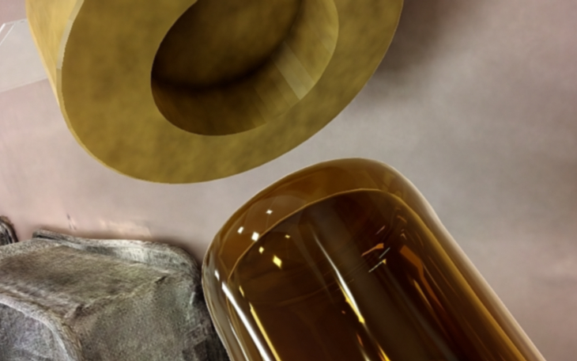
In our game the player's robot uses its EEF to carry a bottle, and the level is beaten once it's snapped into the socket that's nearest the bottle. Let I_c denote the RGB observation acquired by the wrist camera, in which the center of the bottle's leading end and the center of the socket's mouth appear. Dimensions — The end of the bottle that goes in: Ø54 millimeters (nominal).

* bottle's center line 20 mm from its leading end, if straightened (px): (345, 301)
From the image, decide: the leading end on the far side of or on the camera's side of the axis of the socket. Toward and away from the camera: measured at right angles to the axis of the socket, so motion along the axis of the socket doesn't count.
far side
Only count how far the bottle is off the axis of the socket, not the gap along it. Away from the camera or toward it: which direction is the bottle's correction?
Toward the camera.
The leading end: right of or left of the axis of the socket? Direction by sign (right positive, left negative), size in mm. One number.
-11
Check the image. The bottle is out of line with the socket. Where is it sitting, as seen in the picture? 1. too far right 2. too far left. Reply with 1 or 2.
2
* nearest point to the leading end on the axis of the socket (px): (339, 198)
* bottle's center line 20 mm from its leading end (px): (342, 299)
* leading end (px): (301, 229)
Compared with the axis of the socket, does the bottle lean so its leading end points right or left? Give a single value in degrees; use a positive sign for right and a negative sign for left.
+1
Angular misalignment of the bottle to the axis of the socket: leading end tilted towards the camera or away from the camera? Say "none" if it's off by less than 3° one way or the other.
away
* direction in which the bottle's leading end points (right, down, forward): [-0.43, -0.72, 0.54]
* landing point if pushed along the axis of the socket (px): (219, 91)
